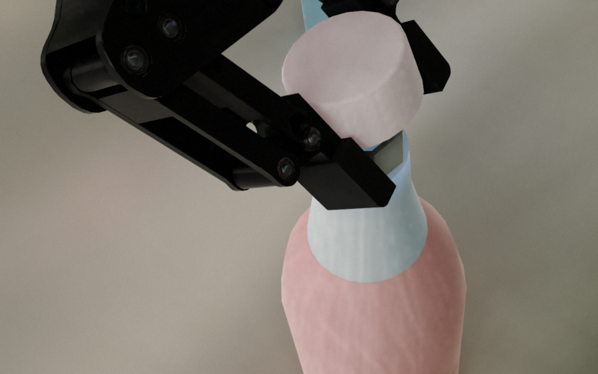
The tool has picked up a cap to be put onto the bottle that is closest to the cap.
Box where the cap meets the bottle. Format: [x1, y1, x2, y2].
[270, 50, 450, 230]
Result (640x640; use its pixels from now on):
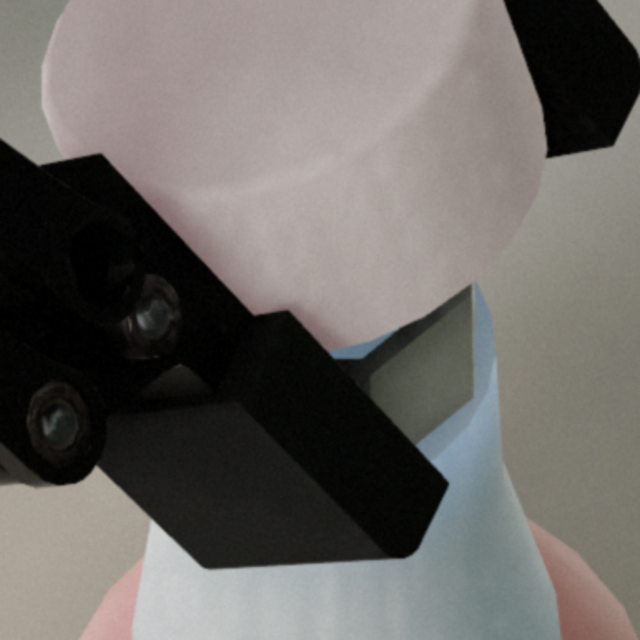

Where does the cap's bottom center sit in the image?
(328, 182)

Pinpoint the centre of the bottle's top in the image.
(305, 238)

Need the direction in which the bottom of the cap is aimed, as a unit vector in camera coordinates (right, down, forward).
[0.34, 0.59, 0.73]

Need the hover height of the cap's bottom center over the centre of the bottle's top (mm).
7.0 mm

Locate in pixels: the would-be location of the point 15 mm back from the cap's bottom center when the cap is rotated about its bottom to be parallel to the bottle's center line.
(317, 37)

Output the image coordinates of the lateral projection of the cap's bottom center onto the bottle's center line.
(300, 176)

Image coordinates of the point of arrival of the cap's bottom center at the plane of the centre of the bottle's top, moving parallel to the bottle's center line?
(333, 244)

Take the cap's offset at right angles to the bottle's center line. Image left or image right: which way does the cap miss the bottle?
Image right

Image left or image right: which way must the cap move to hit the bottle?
Image left

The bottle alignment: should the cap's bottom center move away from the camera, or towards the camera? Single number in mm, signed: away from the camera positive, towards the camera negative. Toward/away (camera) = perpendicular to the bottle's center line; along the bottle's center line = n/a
0.7

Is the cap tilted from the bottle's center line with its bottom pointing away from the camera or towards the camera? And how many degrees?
Towards, 7°

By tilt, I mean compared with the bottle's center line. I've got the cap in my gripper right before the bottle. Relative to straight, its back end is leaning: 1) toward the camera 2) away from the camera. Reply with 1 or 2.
2
